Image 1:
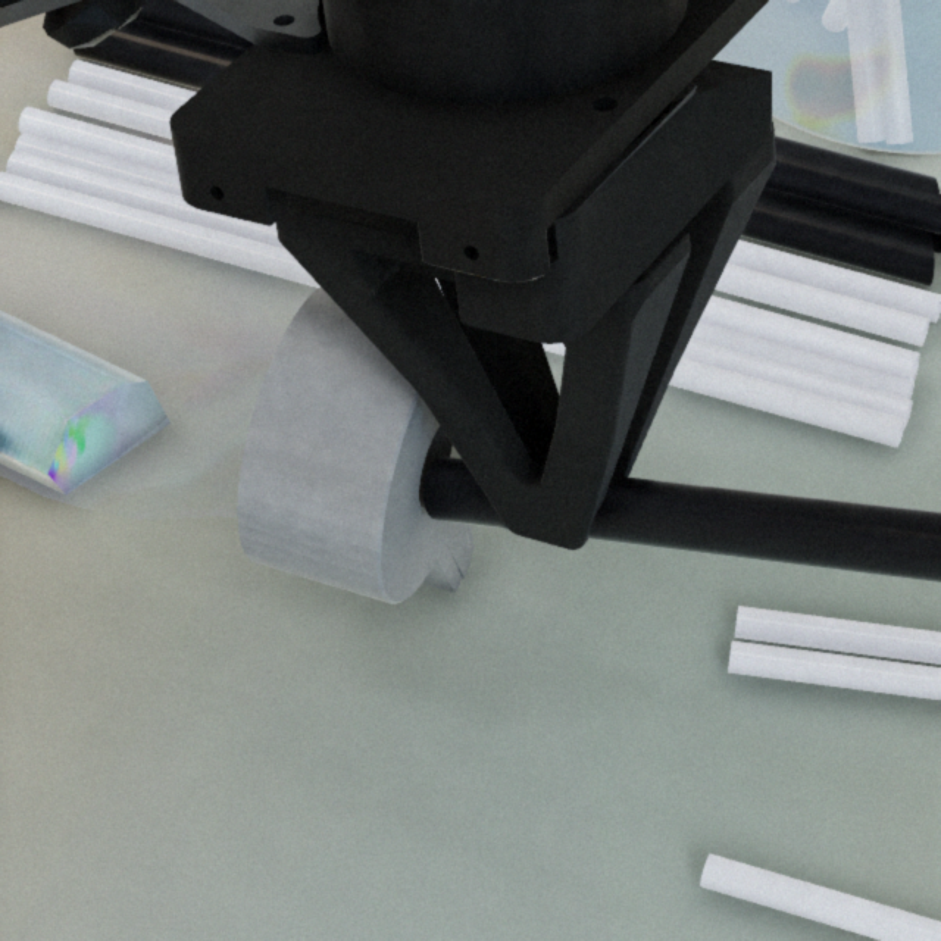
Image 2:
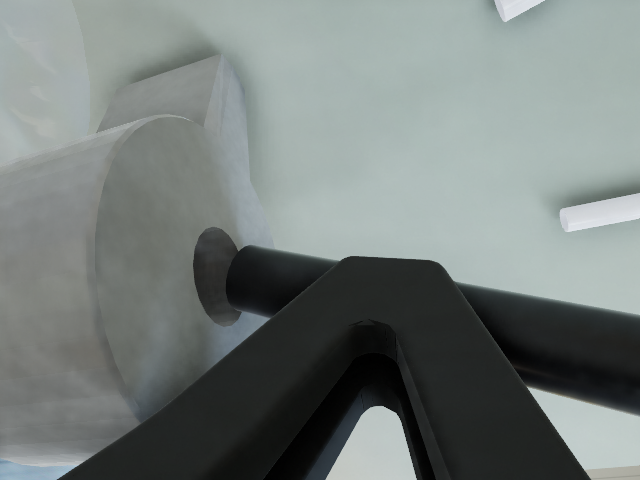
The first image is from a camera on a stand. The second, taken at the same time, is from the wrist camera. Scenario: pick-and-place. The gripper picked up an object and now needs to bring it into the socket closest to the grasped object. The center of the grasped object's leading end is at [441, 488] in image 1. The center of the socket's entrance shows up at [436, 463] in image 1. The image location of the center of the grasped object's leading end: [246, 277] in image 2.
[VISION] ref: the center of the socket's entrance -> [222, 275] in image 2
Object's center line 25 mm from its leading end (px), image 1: [559, 502]
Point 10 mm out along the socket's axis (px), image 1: [488, 479]
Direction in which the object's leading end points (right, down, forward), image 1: [-0.83, -0.09, 0.55]
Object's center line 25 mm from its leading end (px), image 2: [389, 309]
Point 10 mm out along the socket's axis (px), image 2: [279, 265]
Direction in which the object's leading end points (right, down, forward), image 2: [-0.90, -0.15, 0.41]
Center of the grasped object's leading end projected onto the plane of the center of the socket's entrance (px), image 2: [234, 279]
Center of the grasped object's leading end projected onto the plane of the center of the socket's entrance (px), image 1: [428, 485]

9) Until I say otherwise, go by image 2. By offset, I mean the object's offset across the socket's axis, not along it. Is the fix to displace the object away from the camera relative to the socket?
No

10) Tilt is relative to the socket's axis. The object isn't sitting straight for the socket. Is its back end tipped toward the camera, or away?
Toward

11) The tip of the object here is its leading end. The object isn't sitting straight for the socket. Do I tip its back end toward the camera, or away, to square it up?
Away

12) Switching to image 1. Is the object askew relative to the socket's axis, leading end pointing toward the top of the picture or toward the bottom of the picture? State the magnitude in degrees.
8° down

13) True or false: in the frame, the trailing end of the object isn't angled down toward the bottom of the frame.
True
